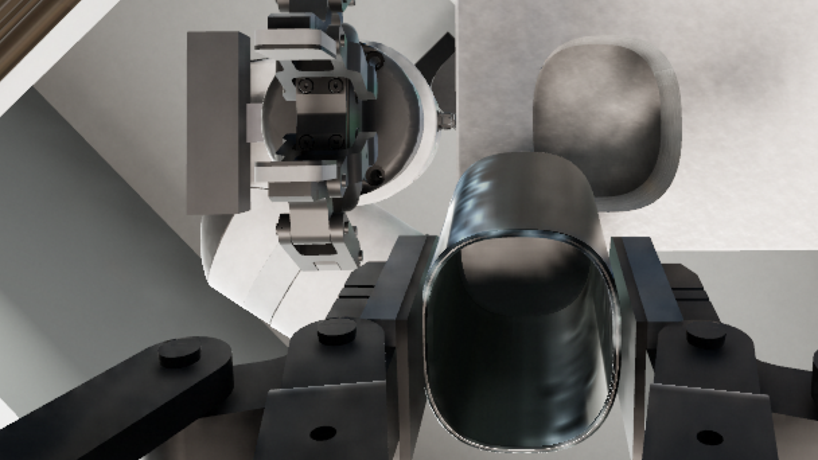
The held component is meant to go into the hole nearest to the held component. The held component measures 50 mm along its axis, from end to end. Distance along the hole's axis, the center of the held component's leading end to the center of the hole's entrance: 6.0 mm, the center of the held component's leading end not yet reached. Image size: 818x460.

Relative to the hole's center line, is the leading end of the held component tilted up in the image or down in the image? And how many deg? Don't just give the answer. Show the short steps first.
Leading end at [523, 235]
30 mm back along its center line: [521, 293]
If it were straight, that would be at [523, 261]
The difference has a component of 32.7 px down in the image
At about 5.63 px/mm, that's 32.7 / 5.63 = 5.8 mm
Its tail end leans asin(5.8 / 30) = 11° that way, so its leading end points up in the image
Final answer: Up, 11°

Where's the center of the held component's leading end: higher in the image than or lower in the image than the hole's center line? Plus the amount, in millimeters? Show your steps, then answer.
Leading end at [523, 235], hole at [607, 123]
Gap along the axis ≈ 6.0 mm
Pushed straight in, it lands at [523, 231]
Its miss has a component of 107.2 px down in the image
Scale that way ≈ 4.57 px/mm
Offset = 107.2 / 4.57 = 23.5 mm
Final answer: Lower, 23.5 mm

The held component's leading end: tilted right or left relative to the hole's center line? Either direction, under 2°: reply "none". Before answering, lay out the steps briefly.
Leading end at [523, 235]
30 mm back along its center line: [521, 293]
If it were straight, that would be at [523, 261]
The difference has a component of 1.1 px left
At about 5.63 px/mm, that's 1.1 / 5.63 = 0.2 mm
Its tail end leans asin(0.2 / 30) = 0° that way
Final answer: none
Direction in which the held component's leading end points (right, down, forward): [0.02, -0.19, 0.98]
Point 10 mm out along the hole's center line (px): [611, 125]
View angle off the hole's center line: 5°
